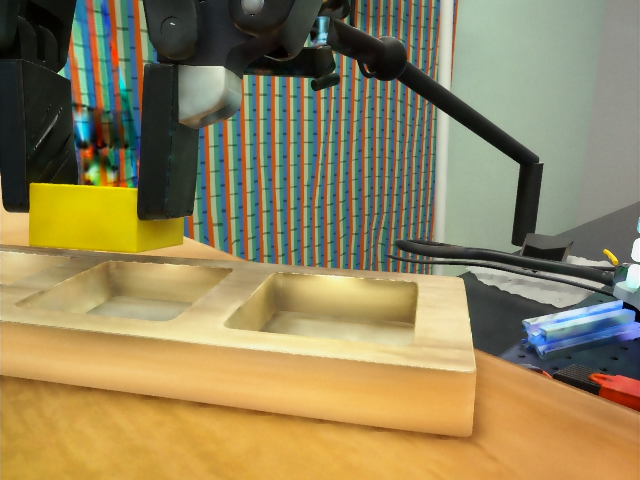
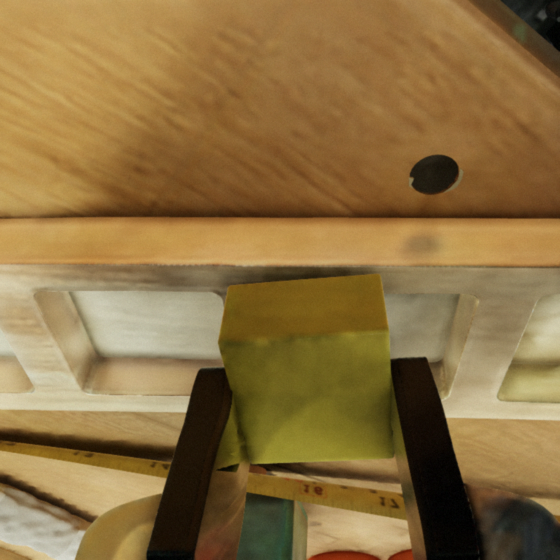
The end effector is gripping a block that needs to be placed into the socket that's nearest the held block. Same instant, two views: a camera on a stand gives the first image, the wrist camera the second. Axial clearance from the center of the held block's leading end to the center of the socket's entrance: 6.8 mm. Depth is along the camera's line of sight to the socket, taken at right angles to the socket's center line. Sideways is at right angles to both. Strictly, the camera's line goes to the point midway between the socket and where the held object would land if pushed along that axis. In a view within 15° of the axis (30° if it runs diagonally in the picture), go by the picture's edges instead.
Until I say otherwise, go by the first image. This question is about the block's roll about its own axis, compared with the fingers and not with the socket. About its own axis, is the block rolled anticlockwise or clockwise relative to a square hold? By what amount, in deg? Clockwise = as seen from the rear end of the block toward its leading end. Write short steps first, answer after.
Across its leading end, its midline runs from [65, 242] to [162, 248]
Square in the fingers, that would run from [65, 242] to [162, 249]
So it's rolled about 0°
So: 0°
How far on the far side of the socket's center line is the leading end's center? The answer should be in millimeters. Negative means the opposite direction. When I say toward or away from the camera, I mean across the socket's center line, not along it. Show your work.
The first image: leading end at [113, 245], socket at [134, 286]
The second image: leading end at [312, 344], socket at [370, 351]
Let g be the gap along the axis, d the offset away from the first image's camera, and s the offset to the right in the first image
s ≈ -4.4 mm
In the first image it looks 11.6 mm out along the axis: 0.95 g + 0.31 d + 0.01 s = 11.6
In the second image it looks -2.2 mm out along the axis: 0.8 g - 0.54 d - 0.27 s = -2.2
Solving: g = 6.9 mm, d = 16.5 mm
So: 16.5
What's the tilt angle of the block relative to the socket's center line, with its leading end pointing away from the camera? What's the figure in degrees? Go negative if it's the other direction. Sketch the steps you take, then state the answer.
Leading end at [113, 245]
10 mm back along its center line: [114, 209]
If it were straight, that would be at [110, 209]
The difference has a component of 1.0 px further from the camera
At about 0.65 px/mm, that's 1.0 / 0.65 = 1.5 mm
Its rear end leans asin(1.5 / 10) = 9° that way, so its leading end points nearer to the camera
So: -9
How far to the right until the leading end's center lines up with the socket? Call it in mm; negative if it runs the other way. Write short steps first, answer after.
Leading end at [113, 245], socket at [134, 286]
Gap along the axis ≈ 6.8 mm
Pushed straight in, it lands at [115, 269]
Its miss has a component of 17.6 px to the left
Scale that way ≈ 4.03 px/mm
Offset = 17.6 / 4.03 = 4.4 mm
So: 4.4
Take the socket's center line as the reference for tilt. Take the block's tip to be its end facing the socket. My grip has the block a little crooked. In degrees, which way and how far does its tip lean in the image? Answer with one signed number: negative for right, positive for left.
6°
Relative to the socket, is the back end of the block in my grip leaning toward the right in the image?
Yes
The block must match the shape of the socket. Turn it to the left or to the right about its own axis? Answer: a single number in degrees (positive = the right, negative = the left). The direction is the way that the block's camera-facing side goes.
-6
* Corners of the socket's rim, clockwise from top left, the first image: [8, 306], [109, 260], [235, 269], [170, 322]
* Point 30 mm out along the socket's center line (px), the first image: [125, 166]
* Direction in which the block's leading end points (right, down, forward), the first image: [-0.06, 1.00, 0.07]
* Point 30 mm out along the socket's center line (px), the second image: [380, 483]
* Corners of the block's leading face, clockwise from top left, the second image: [227, 284], [380, 271], [386, 396], [256, 404]
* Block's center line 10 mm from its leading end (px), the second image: [312, 380]
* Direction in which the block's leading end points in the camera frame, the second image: [0.05, -0.58, 0.81]
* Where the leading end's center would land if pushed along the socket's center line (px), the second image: [312, 317]
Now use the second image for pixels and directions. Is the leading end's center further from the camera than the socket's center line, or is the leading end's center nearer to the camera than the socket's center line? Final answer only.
Nearer
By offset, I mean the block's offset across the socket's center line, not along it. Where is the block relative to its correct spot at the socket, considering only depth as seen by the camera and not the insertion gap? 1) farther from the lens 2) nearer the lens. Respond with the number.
2
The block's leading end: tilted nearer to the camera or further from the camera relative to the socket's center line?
Further
